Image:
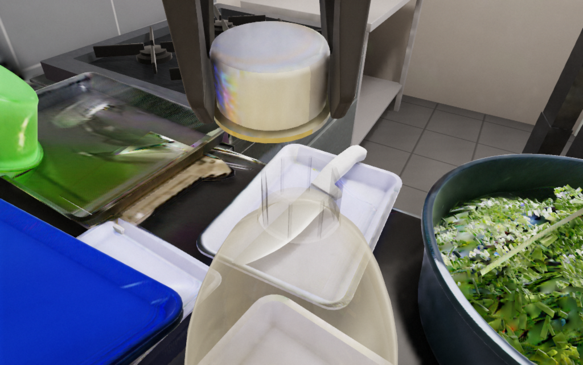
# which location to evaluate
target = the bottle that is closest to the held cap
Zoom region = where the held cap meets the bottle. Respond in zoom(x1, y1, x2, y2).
zoom(120, 0, 380, 260)
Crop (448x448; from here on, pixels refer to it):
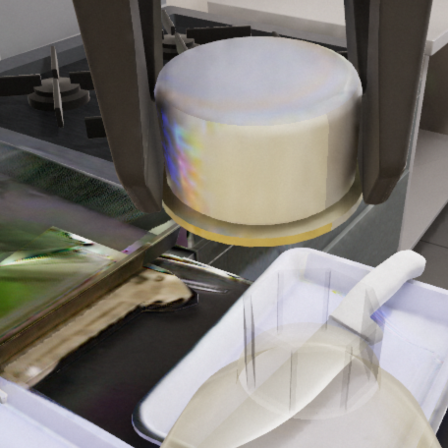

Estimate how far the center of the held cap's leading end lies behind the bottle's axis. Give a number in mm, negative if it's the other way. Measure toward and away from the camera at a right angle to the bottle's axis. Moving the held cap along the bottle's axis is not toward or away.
4.3

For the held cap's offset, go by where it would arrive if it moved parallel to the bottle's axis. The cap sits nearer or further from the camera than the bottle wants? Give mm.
Further, 4.3 mm.

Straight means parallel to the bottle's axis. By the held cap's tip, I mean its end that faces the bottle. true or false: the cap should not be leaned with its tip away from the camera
true

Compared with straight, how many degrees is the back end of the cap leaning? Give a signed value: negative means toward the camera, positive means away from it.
-6°

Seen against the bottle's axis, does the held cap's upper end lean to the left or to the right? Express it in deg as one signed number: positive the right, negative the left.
-1

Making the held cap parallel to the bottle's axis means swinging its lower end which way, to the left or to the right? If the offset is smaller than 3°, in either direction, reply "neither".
neither
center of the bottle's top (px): (312,306)
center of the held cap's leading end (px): (261,183)
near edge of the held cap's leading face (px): (256,246)
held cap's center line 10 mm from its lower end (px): (260,126)
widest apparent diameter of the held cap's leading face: 205 px
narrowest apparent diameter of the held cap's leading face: 114 px
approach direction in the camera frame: [-0.03, 0.79, 0.61]
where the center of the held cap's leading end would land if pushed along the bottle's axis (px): (261,290)
